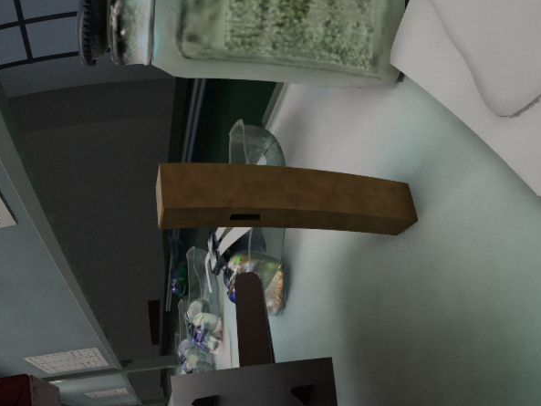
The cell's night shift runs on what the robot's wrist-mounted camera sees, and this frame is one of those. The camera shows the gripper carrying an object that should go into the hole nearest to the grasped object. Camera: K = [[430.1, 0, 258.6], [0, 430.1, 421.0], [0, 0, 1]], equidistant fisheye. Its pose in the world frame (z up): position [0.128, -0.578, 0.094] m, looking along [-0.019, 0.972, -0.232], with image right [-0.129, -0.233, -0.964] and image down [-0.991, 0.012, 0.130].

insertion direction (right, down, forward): [-0.13, -0.99, 0.00]
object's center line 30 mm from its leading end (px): (257, 355)
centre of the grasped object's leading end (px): (247, 272)
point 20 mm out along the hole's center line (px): (254, 269)

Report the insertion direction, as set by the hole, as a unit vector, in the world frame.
[1.00, 0.02, 0.00]
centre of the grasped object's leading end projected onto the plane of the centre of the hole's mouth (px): (241, 228)

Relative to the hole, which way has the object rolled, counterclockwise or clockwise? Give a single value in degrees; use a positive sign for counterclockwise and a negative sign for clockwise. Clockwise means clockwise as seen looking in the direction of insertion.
31

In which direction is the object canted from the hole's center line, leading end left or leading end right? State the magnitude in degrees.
right, 1°

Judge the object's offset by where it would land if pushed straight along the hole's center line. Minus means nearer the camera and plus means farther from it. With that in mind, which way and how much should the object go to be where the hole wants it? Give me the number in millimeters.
-8 mm

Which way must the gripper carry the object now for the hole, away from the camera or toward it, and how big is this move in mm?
Toward the camera, 8 mm.
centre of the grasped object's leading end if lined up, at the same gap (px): (253, 263)
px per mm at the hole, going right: 2.9

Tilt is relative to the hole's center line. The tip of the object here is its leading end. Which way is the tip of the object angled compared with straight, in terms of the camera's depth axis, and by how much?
Toward the camera, 17°

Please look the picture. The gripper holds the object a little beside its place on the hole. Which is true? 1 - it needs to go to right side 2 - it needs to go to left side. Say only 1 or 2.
1

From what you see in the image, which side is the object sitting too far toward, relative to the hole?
The left
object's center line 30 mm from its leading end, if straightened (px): (259, 355)

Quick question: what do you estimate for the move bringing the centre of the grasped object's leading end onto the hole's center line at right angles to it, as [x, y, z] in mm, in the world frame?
[0.1, -8.6, -0.1]
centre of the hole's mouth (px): (246, 217)
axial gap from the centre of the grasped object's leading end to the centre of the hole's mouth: 18 mm
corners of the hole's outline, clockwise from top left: (231, 213), (264, 214), (260, 220), (228, 220)
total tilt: 17°
